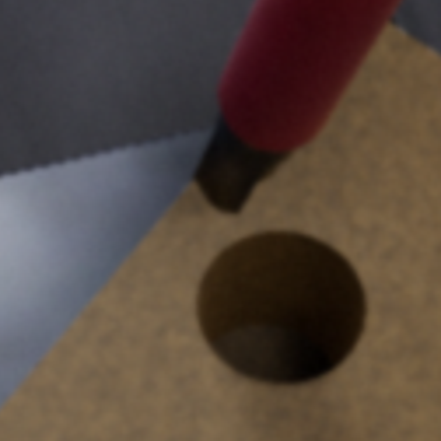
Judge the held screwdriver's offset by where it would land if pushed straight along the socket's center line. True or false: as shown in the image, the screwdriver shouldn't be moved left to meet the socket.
True
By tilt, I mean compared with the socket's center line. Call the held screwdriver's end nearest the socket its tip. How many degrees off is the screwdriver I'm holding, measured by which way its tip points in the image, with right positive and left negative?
-11°
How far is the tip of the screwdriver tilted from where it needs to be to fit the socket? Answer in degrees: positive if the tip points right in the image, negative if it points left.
-11°
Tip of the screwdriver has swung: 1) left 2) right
1
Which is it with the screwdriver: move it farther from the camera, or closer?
Move it closer to the camera, 5.0 mm.
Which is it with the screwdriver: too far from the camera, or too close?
Too far from the camera, 5.0 mm.
